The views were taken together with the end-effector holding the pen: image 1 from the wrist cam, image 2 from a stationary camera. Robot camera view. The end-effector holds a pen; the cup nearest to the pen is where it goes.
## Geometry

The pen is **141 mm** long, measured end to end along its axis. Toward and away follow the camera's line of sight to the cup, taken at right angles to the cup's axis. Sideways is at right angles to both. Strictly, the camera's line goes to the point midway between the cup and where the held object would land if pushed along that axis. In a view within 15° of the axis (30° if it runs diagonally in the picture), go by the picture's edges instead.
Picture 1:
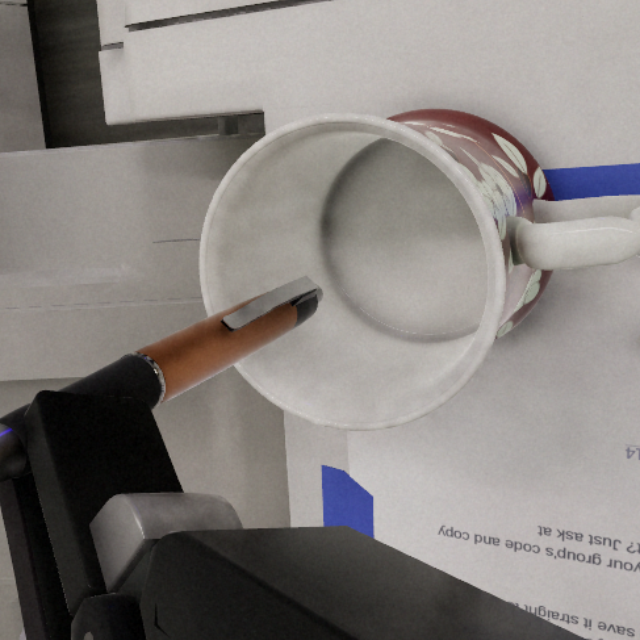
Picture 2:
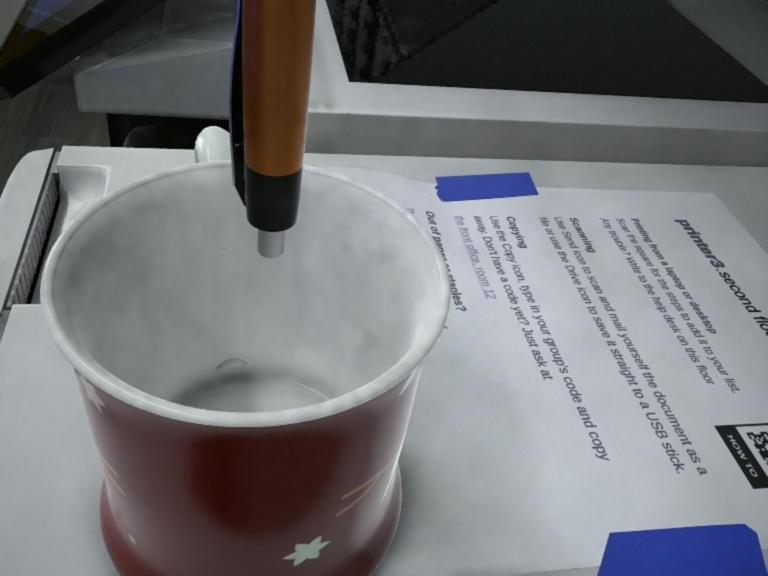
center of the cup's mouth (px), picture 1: (337, 276)
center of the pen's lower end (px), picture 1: (314, 293)
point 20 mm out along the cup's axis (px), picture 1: (309, 290)
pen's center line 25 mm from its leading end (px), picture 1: (274, 313)
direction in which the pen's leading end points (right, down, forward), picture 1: [0.52, -0.23, 0.82]
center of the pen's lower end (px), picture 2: (270, 251)
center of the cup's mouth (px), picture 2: (253, 264)
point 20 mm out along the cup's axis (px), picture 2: (254, 193)
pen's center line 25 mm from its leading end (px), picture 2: (274, 154)
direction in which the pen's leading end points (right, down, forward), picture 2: [-0.13, 0.74, 0.66]
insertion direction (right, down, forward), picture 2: [-0.14, 0.74, 0.65]
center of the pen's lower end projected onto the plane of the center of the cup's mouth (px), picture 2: (269, 276)
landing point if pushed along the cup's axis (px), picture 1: (324, 288)

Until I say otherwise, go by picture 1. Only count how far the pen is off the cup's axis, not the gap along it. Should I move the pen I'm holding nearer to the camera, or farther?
I should move it nearer.

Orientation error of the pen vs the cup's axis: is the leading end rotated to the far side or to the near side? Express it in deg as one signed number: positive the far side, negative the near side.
-0.3

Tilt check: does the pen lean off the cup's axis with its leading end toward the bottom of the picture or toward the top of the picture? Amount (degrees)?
0.4° down

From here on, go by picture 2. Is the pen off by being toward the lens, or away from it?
Toward the lens, 4.0 mm.

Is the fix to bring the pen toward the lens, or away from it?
Away from the lens, 4.0 mm.
